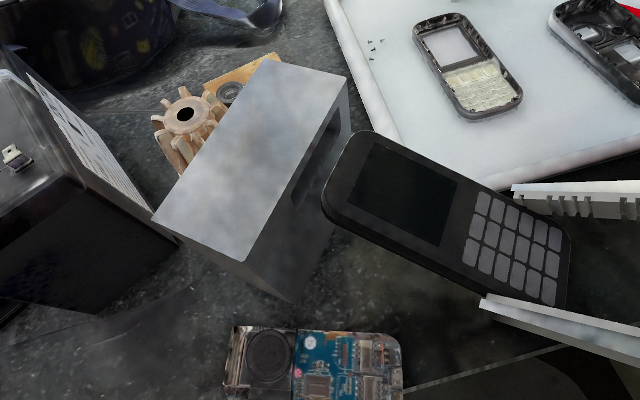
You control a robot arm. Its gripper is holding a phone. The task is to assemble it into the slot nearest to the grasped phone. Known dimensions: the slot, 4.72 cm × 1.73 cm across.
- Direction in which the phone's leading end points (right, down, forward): [-0.90, -0.44, 0.03]
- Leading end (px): [334, 166]

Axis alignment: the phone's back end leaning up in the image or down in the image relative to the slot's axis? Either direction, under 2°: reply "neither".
Down

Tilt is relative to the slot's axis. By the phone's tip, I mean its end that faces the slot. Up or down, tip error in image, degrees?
Up 8°

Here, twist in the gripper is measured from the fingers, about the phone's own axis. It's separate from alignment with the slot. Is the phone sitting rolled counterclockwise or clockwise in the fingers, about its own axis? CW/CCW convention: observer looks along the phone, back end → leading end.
Clockwise
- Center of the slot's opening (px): [318, 158]
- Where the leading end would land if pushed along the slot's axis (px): [319, 161]
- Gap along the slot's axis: 7 mm

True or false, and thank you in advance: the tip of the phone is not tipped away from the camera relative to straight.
True

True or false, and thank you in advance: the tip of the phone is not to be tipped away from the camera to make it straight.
False
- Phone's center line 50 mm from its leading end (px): [440, 218]

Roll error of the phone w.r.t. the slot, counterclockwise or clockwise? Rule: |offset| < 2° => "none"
Clockwise

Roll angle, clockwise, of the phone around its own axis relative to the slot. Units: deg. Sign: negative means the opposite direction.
7
